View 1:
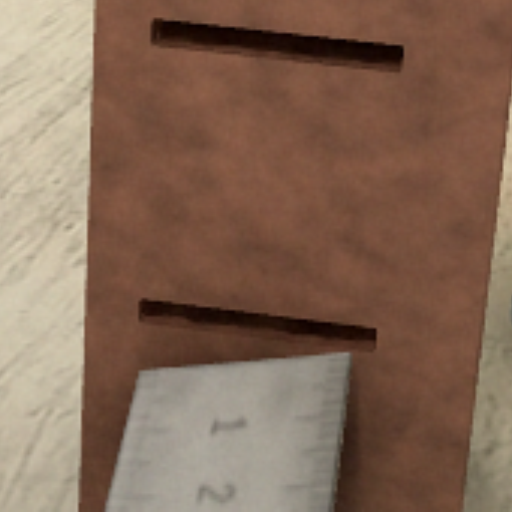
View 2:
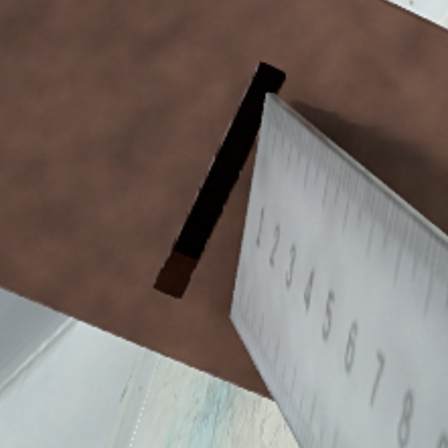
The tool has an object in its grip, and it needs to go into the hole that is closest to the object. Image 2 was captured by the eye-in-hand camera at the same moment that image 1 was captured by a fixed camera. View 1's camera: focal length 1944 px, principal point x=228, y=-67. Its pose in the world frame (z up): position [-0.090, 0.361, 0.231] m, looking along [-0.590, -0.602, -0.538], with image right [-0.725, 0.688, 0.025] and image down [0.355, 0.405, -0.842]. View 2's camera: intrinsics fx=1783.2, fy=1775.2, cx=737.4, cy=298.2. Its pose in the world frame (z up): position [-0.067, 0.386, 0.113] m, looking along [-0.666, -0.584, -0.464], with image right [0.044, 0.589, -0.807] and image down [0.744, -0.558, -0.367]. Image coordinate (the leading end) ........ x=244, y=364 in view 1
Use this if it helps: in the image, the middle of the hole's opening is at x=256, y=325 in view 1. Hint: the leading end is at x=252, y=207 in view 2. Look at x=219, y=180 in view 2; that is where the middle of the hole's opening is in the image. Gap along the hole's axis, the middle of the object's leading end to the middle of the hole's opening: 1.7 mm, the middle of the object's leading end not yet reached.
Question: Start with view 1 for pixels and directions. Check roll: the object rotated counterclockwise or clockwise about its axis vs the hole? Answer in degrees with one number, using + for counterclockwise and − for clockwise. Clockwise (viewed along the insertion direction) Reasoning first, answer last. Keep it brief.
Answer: Across its leading end, its midline runs from x=141, y=372 to x=350, y=355
Matched to the hole, that would run from x=137, y=351 to x=352, y=377
So it's rolled about 15° counterclockwise
So: 15

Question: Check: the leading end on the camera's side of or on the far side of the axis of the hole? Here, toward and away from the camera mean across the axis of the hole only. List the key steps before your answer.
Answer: Leading end at x=244, y=364, hole at x=256, y=325
Gap along the axis ≈ 1.7 mm
Pushed straight in, it lands at x=246, y=355
Its miss has a component of 31.8 px away from the camera
Scale that way ≈ 7.39 px/mm
Offset = 31.8 / 7.39 = 4.3 mm
So: Far side

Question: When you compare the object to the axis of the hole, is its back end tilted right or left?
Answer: Right

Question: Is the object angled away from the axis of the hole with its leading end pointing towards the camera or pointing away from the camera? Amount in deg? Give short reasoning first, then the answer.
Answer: If it were straight, the object would be seen about 34° from end-on
It's seen about 44° from end-on
Its back end leans 44 - 34 = 10° away from the camera, so its leading end points towards the camera
So: 10 degrees towards
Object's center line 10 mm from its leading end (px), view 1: x=232, y=427
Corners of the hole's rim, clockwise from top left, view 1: x=139, y=298, x=377, y=328, x=375, y=353, x=138, y=322
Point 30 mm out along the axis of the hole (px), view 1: x=218, y=486
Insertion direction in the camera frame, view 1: [0.14, -0.35, 0.93]
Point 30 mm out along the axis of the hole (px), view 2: x=203, y=214
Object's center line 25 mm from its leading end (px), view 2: x=288, y=253
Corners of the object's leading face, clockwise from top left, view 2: x=265, y=93, x=275, y=94, x=238, y=318, x=229, y=317
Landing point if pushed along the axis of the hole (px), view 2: x=252, y=205

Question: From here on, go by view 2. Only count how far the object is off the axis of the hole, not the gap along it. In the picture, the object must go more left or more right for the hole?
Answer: More left
